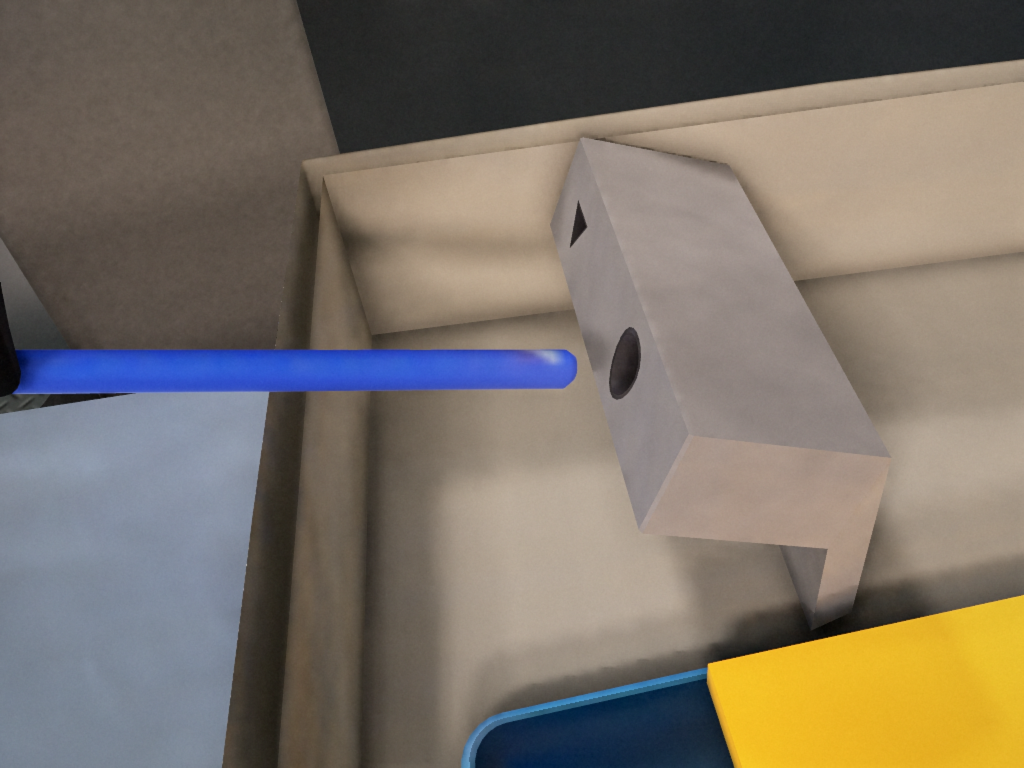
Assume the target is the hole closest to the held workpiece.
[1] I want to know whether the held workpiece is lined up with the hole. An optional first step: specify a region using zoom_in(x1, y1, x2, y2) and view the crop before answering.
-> zoom_in(360, 230, 700, 570)
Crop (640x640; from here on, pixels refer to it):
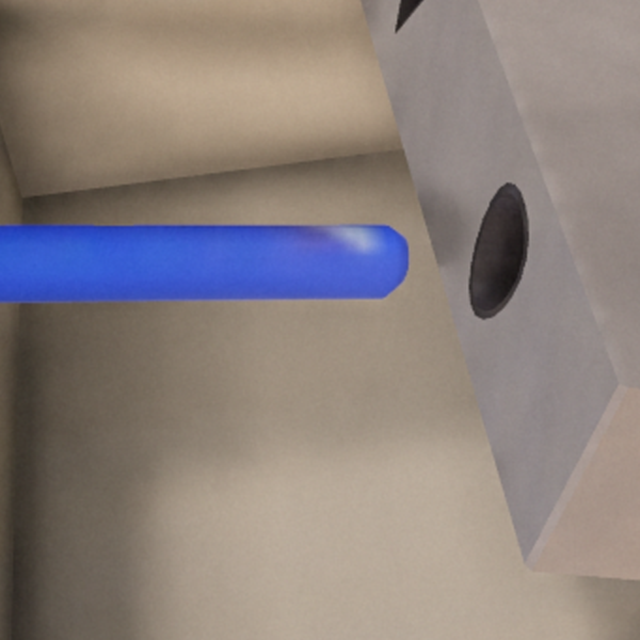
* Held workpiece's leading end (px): (406, 262)
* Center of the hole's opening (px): (497, 256)
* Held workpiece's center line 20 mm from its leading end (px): (188, 264)
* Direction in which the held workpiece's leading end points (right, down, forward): [0.97, -0.01, 0.23]
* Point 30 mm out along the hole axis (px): (188, 216)
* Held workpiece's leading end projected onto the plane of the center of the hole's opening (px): (510, 276)
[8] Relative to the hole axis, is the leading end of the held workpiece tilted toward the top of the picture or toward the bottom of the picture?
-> Up
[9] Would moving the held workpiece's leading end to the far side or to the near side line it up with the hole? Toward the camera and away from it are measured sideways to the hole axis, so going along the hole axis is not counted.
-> Far side
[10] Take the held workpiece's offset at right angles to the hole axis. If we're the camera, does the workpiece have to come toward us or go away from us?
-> away from us
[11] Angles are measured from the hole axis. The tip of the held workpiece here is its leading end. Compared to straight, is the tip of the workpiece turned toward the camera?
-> Yes
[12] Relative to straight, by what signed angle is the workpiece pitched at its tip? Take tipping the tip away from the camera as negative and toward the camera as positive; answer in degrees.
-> +3°
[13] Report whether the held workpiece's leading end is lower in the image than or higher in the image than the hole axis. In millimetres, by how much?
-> Lower, 2 mm
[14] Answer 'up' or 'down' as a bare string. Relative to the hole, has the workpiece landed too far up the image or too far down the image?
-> down
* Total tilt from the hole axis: 8°
